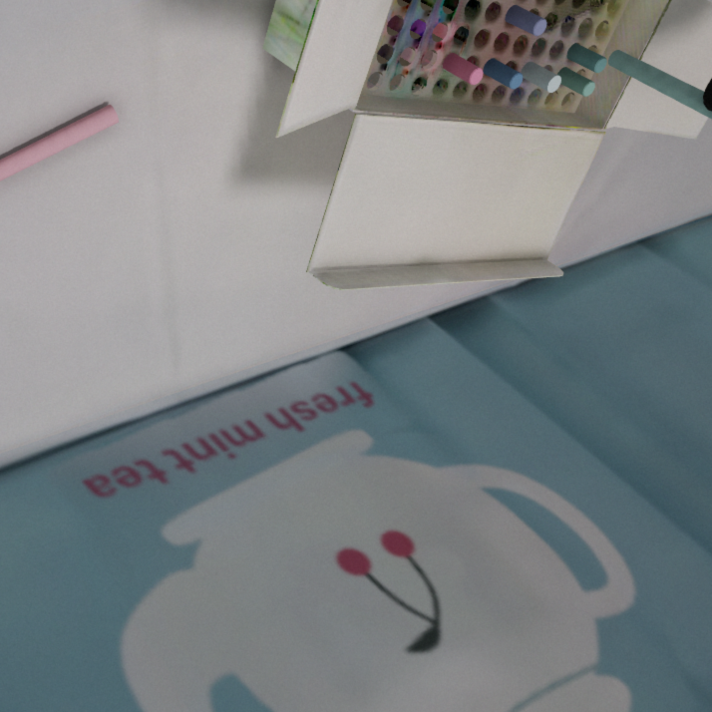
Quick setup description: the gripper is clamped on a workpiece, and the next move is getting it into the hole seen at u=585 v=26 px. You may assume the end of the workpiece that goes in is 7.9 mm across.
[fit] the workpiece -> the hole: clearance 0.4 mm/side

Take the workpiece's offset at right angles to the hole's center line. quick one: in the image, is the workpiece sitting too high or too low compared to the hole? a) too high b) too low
b
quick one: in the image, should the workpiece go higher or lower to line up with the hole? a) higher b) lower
a
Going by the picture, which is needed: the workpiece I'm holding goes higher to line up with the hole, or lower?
higher
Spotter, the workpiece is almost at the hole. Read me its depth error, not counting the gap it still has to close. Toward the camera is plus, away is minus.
+2.5 mm
